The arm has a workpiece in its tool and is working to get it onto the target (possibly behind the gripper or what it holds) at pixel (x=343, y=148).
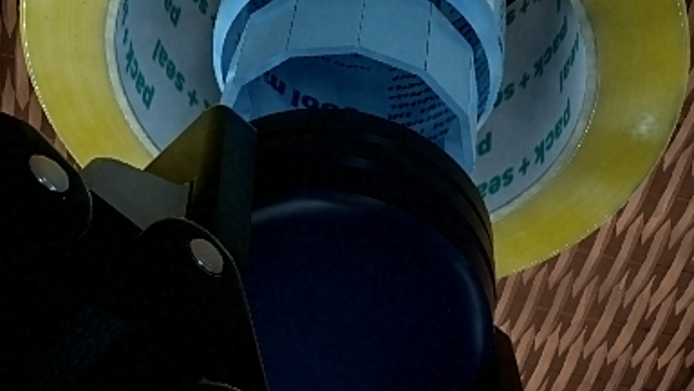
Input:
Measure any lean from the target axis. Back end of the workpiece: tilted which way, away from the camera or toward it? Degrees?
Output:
Toward the camera, 9°
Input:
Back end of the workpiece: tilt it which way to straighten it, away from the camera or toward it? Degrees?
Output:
Away from the camera, 9°
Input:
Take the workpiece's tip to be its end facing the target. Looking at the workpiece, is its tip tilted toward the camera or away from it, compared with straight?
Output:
away
